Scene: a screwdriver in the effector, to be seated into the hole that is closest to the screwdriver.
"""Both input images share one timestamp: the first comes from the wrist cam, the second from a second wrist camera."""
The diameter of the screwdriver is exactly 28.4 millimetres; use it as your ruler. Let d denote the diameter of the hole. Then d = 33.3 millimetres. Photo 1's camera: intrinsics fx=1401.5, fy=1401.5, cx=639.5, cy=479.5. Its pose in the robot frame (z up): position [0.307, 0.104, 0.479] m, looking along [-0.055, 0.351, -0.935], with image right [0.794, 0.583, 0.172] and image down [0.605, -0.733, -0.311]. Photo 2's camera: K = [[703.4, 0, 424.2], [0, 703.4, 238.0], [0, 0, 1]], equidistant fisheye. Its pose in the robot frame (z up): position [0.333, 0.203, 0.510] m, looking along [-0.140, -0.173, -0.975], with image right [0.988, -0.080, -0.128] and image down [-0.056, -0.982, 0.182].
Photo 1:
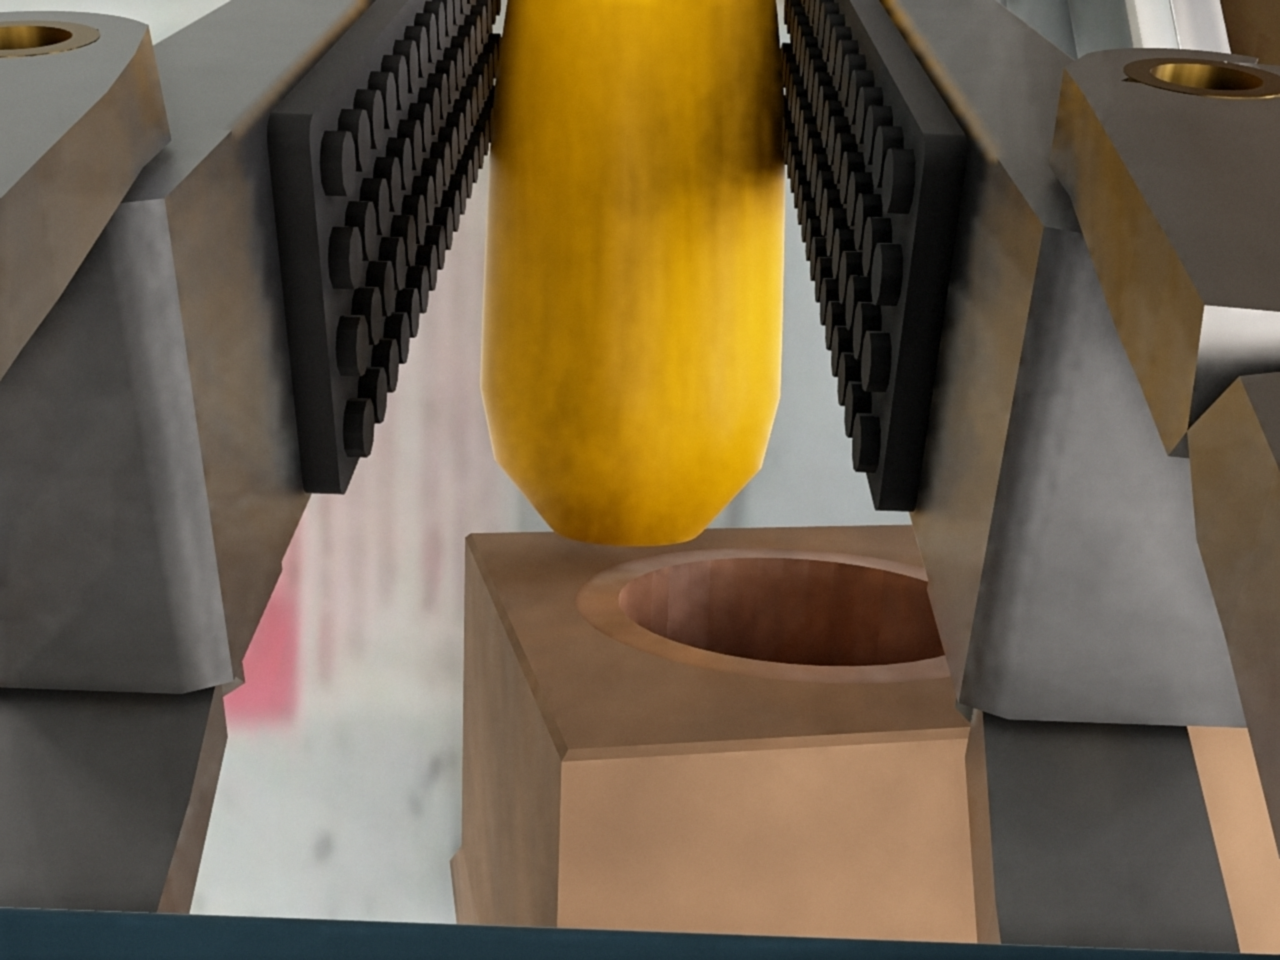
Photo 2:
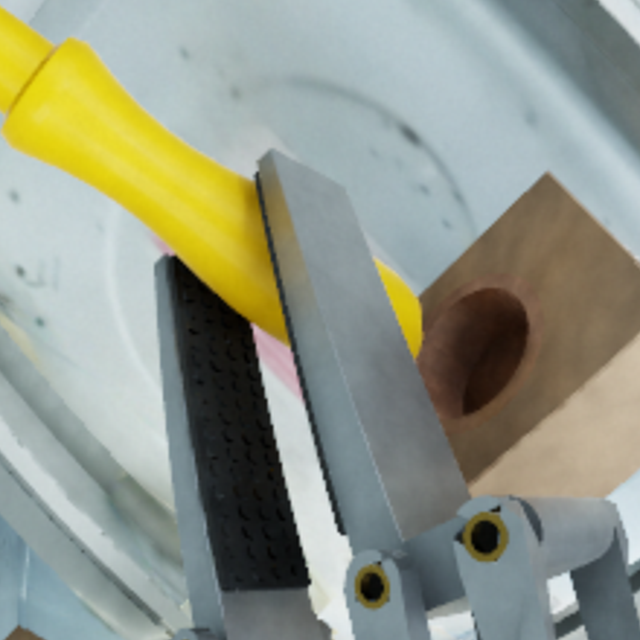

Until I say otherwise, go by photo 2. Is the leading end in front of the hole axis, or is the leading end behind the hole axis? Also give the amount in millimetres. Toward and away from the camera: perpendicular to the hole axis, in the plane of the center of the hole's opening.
Behind, 16.3 mm

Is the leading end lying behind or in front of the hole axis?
Behind

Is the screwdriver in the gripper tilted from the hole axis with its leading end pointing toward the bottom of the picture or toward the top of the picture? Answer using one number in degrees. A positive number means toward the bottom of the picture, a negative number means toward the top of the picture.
0.2

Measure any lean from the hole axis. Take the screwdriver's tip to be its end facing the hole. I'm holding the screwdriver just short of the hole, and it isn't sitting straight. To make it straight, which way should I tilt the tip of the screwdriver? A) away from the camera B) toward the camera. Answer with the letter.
A

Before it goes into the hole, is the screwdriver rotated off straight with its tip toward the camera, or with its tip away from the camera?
It's rotated with its tip toward the camera.

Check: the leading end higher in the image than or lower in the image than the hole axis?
Lower
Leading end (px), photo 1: (626, 531)
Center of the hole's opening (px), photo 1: (800, 605)
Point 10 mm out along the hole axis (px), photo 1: (806, 498)
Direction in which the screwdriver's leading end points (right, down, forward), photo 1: [-0.02, 0.98, 0.17]
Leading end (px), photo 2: (401, 349)
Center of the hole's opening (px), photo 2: (468, 351)
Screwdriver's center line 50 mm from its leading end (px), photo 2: (236, 237)
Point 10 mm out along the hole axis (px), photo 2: (439, 331)
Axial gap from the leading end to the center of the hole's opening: 4.2 mm
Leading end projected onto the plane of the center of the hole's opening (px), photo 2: (412, 357)
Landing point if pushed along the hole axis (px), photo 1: (625, 572)

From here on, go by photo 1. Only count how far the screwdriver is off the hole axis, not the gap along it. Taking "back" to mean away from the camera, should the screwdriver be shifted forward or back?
forward
